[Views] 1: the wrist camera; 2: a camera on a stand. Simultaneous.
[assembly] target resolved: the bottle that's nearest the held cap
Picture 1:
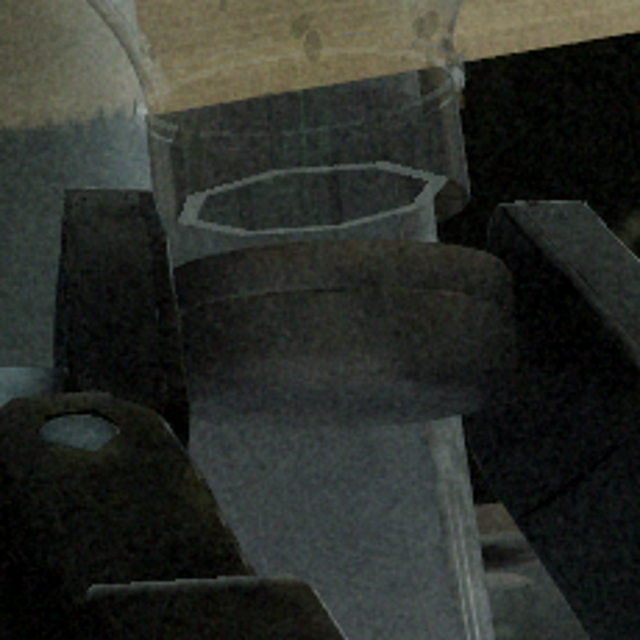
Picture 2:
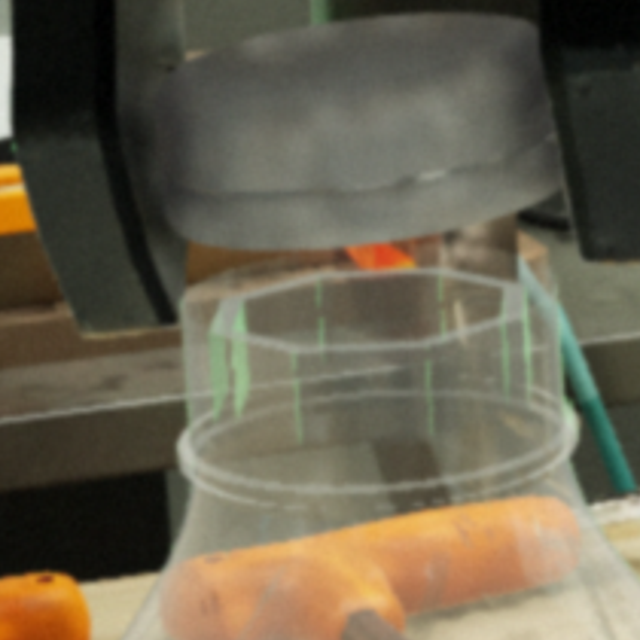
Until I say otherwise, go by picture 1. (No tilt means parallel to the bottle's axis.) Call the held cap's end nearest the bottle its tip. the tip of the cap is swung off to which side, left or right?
right

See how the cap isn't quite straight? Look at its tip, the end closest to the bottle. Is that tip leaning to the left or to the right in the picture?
Right

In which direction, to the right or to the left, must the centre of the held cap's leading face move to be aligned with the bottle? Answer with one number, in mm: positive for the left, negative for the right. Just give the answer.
0.8

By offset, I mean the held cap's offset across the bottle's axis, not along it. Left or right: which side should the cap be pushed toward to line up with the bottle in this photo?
left

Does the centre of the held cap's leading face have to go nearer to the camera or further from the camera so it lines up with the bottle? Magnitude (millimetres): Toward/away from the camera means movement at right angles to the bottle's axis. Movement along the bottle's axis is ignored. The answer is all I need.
Further, 2.3 mm

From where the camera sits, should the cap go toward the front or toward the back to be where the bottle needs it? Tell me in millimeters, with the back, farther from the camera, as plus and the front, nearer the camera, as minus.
+2.3 mm

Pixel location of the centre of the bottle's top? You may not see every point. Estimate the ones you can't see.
(310, 201)

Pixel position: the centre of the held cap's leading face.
(331, 278)

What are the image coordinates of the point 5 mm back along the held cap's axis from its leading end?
(334, 344)

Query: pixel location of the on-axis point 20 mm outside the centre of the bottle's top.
(342, 461)

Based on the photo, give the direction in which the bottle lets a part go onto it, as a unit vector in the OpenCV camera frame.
[-0.08, -0.96, 0.28]

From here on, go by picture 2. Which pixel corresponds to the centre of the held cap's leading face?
(371, 196)

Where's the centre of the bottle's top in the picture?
(369, 308)

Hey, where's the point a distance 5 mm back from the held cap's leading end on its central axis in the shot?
(361, 120)

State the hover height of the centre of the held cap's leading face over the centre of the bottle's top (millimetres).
6.7 mm

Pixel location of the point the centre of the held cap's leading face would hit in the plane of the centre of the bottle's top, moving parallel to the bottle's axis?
(377, 298)

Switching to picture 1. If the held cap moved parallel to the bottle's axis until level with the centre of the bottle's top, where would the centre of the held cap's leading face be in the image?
(320, 192)

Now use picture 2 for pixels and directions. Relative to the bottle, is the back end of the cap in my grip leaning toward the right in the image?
No

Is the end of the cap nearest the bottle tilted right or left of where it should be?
right
